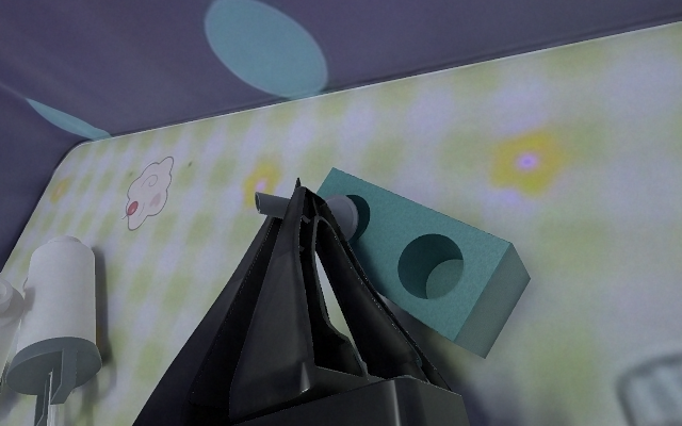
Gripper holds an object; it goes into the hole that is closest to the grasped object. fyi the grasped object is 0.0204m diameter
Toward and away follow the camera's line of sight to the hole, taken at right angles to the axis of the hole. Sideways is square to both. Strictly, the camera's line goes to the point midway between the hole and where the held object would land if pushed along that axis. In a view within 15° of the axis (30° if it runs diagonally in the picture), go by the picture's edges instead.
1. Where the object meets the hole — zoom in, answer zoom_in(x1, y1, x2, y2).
zoom_in(210, 110, 400, 300)
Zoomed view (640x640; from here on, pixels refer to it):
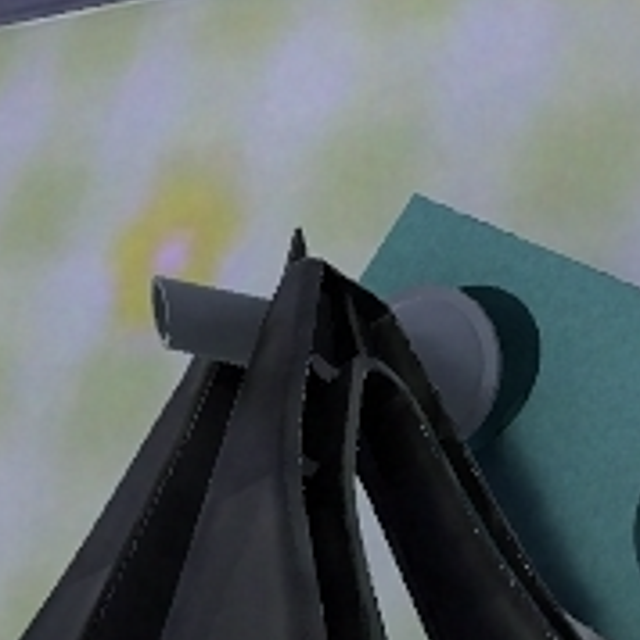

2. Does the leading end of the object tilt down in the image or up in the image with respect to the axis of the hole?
Up

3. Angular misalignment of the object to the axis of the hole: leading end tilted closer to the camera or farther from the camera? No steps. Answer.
Farther
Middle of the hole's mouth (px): (456, 369)
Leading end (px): (426, 369)
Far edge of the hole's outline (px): (400, 328)
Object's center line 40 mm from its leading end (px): (201, 321)
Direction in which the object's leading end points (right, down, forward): [0.51, 0.13, 0.85]
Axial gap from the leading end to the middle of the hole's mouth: 5.3 mm
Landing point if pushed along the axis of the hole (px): (448, 386)
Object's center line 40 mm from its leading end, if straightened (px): (207, 207)
